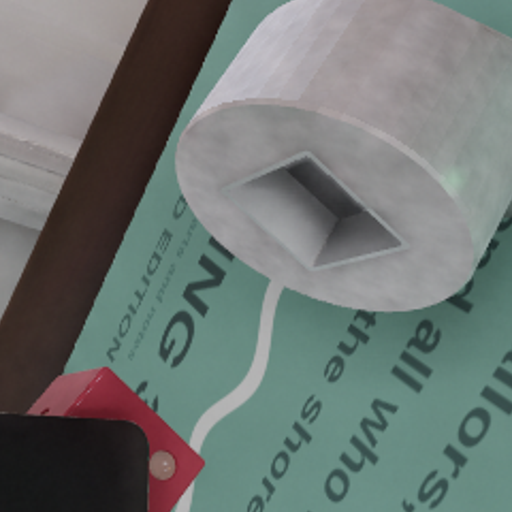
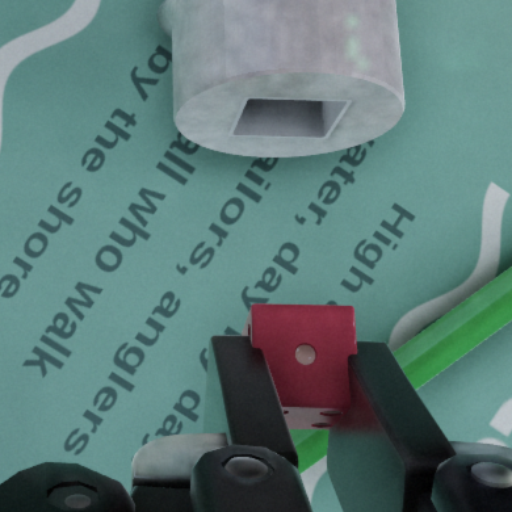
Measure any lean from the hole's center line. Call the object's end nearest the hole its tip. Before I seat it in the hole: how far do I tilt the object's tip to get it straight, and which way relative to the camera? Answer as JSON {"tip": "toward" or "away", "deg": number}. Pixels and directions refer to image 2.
{"tip": "toward", "deg": 6}
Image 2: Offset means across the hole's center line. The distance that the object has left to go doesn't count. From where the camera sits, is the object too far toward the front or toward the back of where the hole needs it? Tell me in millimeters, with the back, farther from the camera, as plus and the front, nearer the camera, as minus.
-5.4 mm
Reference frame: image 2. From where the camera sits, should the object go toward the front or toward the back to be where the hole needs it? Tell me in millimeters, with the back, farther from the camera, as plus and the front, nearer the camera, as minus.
+5.4 mm
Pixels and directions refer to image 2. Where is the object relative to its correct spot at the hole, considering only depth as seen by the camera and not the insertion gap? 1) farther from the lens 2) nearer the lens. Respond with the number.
2
